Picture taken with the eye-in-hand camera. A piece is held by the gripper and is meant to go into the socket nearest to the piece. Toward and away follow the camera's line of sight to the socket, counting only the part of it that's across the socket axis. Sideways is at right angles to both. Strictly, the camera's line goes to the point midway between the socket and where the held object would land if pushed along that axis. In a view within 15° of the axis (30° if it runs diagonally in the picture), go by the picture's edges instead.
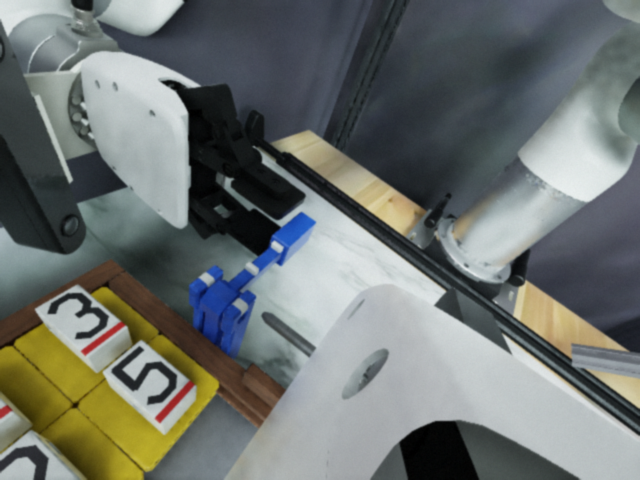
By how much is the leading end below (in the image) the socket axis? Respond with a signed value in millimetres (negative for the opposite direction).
-8

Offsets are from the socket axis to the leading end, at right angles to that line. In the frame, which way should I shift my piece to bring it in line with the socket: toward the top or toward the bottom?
bottom

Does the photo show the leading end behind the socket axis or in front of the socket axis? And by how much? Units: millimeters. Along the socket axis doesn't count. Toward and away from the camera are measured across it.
Unclear from this view: somewhere between 7 mm in front and 4 mm behind. A closer look or another angle would help.
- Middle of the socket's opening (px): [242, 317]
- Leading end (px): [262, 313]
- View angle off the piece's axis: 80°
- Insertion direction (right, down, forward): [-0.81, -0.57, 0.16]
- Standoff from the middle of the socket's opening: 8 mm
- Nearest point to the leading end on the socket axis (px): [254, 326]
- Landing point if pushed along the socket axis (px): [251, 304]
